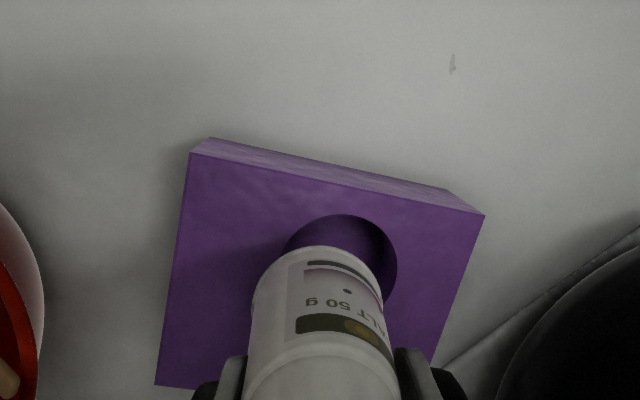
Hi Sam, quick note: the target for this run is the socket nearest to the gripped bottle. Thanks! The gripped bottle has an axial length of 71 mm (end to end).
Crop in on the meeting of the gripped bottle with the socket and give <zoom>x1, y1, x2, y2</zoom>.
<zoom>170, 90, 480, 400</zoom>
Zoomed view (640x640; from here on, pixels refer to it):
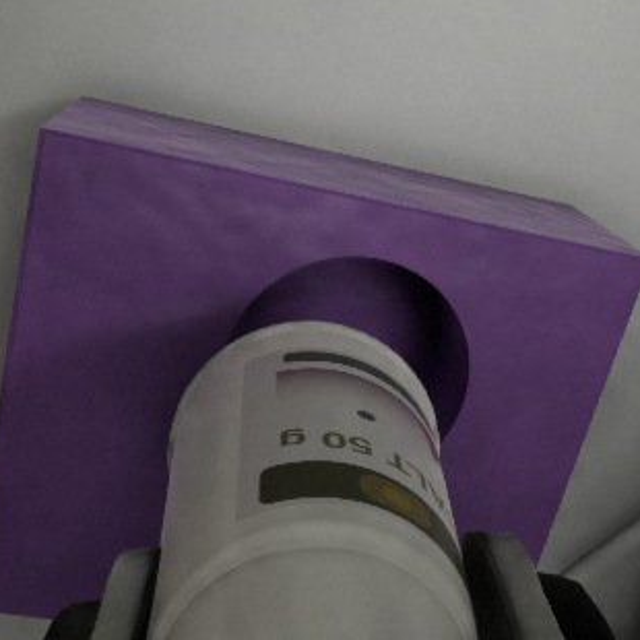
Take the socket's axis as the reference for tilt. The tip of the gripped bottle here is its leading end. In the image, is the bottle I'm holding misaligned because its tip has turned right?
Yes
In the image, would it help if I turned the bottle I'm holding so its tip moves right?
No
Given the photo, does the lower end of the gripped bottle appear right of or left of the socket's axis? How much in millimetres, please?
9.7 mm left
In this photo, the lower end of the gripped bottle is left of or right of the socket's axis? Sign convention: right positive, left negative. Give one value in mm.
-9.7
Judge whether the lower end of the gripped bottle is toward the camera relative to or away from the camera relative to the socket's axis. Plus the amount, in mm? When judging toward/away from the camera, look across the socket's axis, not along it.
3.2 mm away
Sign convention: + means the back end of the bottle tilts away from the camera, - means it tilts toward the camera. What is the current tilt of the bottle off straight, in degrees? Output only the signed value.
-6
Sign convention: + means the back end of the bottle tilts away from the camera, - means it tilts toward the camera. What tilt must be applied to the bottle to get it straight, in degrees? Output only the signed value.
+6
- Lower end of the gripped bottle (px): (304, 450)
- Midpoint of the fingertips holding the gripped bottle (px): (321, 592)
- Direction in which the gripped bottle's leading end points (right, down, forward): [-0.02, -0.21, 0.98]
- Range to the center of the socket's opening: 15.4 cm
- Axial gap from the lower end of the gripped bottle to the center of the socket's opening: 15.2 mm
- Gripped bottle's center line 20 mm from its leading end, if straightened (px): (315, 526)
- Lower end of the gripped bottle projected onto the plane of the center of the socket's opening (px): (297, 405)
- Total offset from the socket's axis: 10.2 mm
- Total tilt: 6 degrees
